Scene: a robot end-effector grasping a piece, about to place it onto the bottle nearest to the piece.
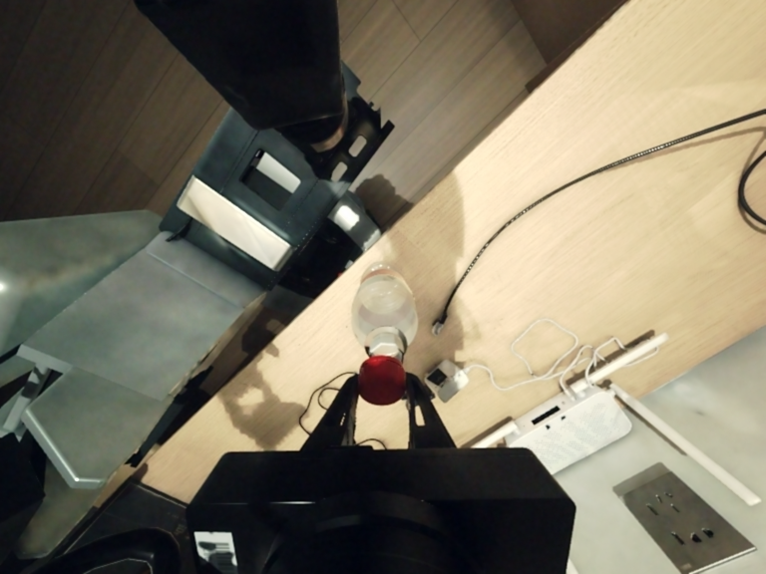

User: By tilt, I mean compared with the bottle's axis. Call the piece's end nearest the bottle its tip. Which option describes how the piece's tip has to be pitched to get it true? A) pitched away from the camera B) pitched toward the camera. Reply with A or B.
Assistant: A
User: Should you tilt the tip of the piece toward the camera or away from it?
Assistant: away
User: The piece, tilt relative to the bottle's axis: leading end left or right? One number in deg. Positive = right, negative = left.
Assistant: 1
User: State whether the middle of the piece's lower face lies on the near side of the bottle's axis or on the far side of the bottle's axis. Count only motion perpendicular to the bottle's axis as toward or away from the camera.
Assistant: Far side
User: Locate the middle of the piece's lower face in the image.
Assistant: (381, 370)
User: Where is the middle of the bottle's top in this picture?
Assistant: (386, 358)
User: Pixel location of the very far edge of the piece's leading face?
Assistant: (382, 385)
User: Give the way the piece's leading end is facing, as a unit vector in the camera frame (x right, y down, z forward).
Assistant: [-0.01, -0.52, 0.85]
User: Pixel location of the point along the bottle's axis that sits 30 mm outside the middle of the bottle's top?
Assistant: (388, 389)
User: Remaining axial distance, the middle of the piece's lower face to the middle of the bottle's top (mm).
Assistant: 7.3 mm
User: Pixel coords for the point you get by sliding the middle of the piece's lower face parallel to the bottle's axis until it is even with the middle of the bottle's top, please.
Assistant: (381, 364)
